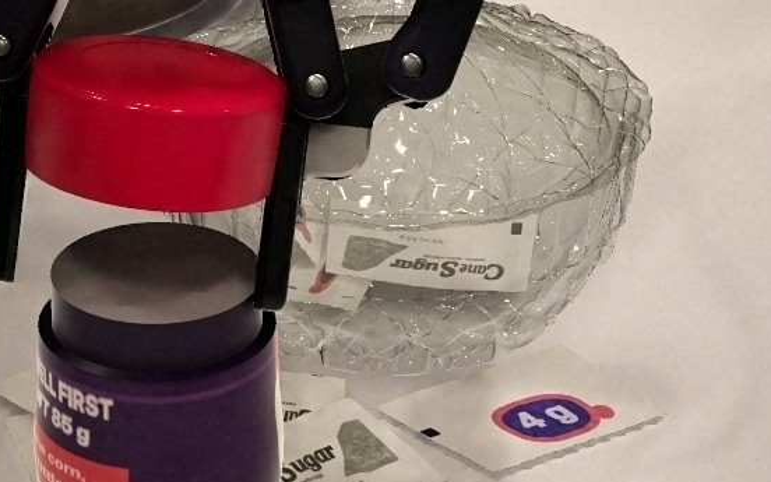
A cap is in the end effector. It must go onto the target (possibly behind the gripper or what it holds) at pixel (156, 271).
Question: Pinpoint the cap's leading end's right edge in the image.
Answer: [276, 183]
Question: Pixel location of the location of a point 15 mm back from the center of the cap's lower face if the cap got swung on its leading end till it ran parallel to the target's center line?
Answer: [148, 101]
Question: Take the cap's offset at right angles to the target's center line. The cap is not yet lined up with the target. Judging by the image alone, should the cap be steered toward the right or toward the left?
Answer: Toward the right
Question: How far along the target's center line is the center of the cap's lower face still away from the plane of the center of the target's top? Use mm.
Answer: 20 mm
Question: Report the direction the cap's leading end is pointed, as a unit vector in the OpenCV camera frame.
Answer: [-0.13, 0.93, 0.33]
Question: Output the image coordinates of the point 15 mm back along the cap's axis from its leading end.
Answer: [157, 97]
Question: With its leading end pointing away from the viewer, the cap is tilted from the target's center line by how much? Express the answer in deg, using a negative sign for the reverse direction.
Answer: -9
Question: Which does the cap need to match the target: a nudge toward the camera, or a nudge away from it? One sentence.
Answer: It needs a nudge toward the camera.
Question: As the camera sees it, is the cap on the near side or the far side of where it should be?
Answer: the far side
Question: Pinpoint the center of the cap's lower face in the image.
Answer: [149, 169]
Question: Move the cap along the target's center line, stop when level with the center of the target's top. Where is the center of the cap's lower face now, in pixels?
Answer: [150, 257]
